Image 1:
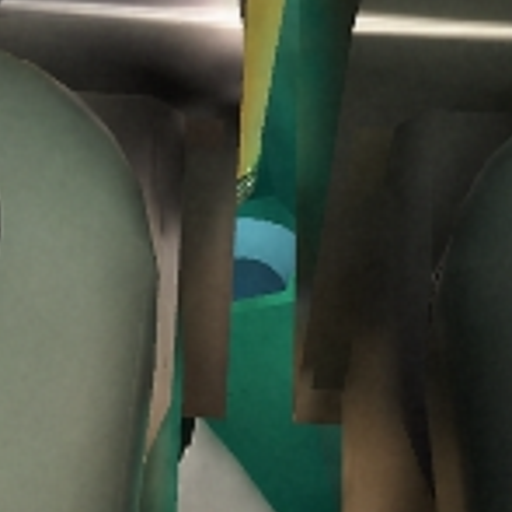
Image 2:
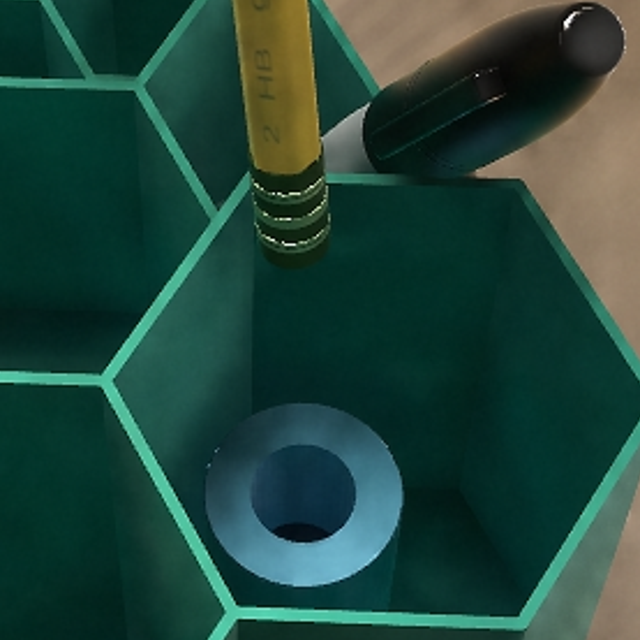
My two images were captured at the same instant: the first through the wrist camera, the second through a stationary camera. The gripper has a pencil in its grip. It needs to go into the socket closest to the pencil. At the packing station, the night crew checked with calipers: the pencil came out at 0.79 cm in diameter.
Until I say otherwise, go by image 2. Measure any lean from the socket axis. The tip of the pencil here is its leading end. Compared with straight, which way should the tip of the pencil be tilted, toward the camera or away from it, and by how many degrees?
Away from the camera, 14°
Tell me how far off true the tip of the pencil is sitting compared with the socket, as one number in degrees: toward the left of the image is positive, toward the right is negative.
-6°
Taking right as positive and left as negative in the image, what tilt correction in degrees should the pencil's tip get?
-6°
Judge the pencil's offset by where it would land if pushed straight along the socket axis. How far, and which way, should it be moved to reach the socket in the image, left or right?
2.3 mm right
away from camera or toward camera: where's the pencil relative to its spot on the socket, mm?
away from camera, 6.5 mm
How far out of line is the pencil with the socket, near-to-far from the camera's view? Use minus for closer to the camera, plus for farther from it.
+6.5 mm
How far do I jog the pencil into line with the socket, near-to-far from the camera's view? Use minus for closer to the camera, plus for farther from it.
-6.5 mm
